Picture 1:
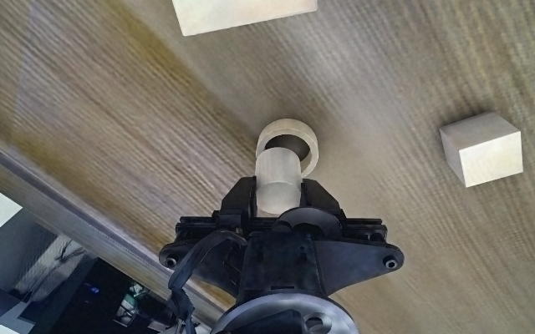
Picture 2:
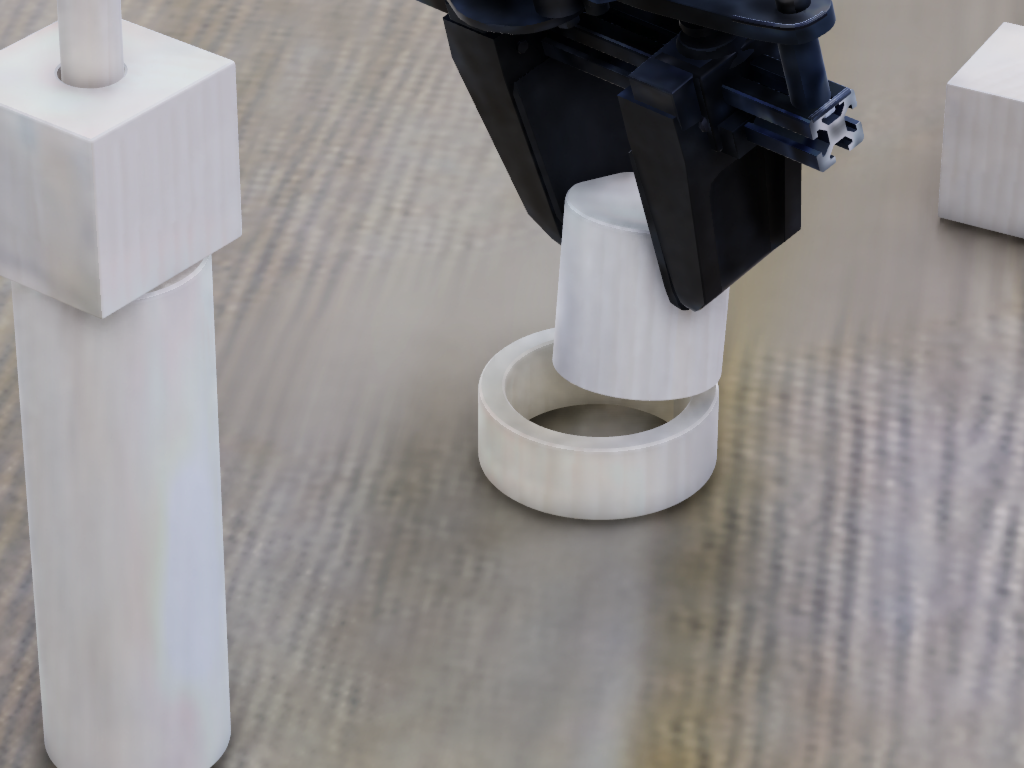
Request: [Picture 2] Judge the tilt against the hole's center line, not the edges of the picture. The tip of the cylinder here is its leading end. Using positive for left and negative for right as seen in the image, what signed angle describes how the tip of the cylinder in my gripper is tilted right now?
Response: 4°

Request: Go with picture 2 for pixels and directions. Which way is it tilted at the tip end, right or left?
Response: left

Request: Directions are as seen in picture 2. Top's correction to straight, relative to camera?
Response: 9° toward the camera.

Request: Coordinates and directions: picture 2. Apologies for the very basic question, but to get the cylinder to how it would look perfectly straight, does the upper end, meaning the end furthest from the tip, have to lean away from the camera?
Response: No

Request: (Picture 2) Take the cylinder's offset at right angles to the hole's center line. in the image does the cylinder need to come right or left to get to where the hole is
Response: left

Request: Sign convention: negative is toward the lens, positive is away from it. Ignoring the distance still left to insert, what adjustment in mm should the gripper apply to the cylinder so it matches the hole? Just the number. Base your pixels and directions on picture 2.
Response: 1.6

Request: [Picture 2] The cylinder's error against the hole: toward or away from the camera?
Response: Toward
